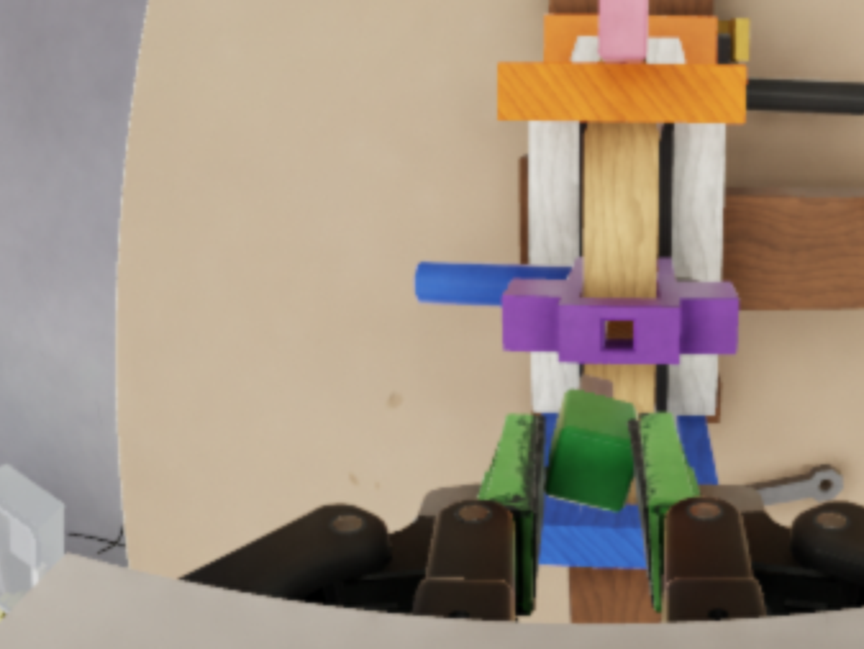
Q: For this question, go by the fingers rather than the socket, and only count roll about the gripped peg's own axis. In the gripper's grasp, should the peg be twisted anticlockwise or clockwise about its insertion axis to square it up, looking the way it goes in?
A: Anticlockwise
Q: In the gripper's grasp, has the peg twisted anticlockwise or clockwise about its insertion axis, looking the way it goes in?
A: Clockwise
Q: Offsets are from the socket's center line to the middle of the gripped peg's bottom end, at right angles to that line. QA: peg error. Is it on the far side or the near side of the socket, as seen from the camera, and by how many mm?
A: Far side, 3.7 mm
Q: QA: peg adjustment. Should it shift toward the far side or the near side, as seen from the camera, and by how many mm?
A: Near side, 3.7 mm
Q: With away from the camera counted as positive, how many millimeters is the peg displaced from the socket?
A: 3.7 mm
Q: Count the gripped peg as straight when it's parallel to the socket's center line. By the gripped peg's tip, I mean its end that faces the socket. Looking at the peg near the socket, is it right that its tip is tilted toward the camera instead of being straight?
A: No
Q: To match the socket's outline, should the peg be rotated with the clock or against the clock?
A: against
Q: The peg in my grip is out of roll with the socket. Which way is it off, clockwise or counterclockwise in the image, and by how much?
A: Clockwise, by 15°.
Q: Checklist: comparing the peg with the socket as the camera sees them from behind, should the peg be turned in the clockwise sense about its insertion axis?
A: No
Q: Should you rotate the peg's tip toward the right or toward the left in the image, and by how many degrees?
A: Toward the right, 3°
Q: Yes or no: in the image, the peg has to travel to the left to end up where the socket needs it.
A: No
